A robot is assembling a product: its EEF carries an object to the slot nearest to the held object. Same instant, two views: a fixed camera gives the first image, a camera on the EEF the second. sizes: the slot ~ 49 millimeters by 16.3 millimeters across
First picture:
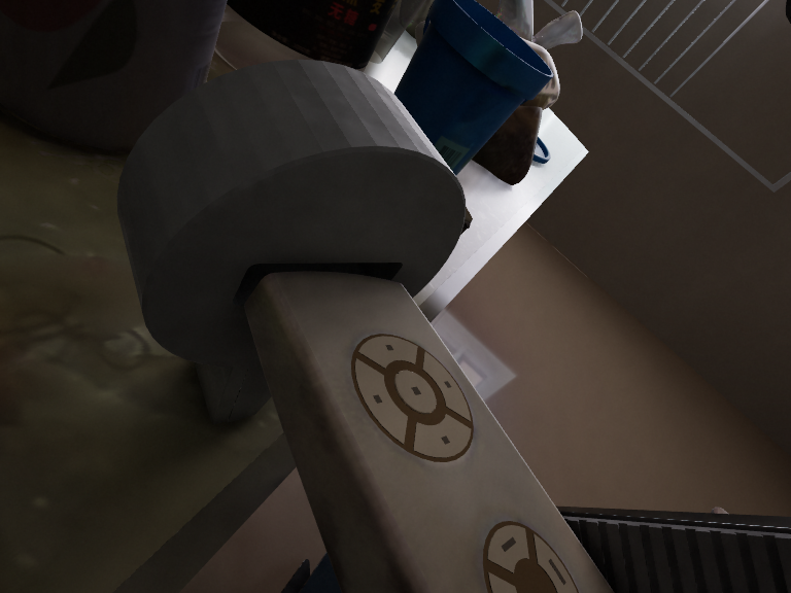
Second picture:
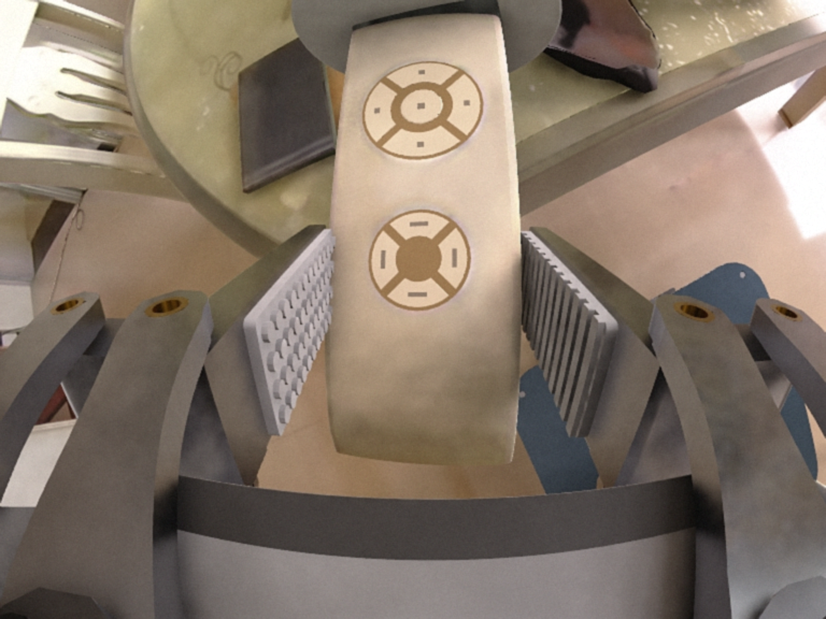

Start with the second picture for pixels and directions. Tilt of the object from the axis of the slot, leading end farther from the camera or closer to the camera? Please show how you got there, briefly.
If it were straight, the object would be seen about 49° from end-on
It's seen about 47° from end-on
Its rear end leans 49 - 47 = 2° closer to the camera, so its leading end points farther from the camera
Final answer: farther

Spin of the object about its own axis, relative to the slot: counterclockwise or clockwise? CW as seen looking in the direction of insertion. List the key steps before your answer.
Across its leading end, its midline runs from (373, 34) to (482, 23)
Matched to the slot, that would run from (375, 38) to (481, 18)
So it's rolled about 7° clockwise
Final answer: clockwise

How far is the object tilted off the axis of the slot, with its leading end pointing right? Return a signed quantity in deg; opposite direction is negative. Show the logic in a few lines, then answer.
Leading end at (426, 27)
50 mm back along its center line: (426, 157)
If it were straight, that would be at (429, 159)
The difference has a component of 2.8 px left
At about 3.56 px/mm, that's 2.8 / 3.56 = 0.8 mm
Its rear end leans asin(0.8 / 50) = 1° that way, so its leading end points right
Final answer: 1

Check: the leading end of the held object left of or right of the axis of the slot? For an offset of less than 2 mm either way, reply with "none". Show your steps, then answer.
Leading end at (426, 27), slot at (427, 23)
Gap along the axis ≈ 2.1 mm
Pushed straight in, it lands at (426, 23)
Its miss has a component of 0.4 px left
Scale that way ≈ 3.03 px/mm
Offset = 0.4 / 3.03 = 0.1 mm
Final answer: none

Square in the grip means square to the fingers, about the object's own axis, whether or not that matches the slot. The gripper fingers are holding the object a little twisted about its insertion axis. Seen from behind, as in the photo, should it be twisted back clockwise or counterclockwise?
Clockwise

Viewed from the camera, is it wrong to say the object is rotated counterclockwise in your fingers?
No
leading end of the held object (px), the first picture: (329, 287)
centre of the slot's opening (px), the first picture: (326, 282)
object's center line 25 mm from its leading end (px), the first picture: (368, 363)
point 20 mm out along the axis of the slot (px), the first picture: (355, 342)
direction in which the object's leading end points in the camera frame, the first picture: [-0.46, -0.77, 0.45]
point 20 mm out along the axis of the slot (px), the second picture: (428, 69)
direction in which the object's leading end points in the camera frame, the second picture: [0.01, -1.00, 0.06]
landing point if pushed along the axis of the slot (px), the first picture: (326, 281)
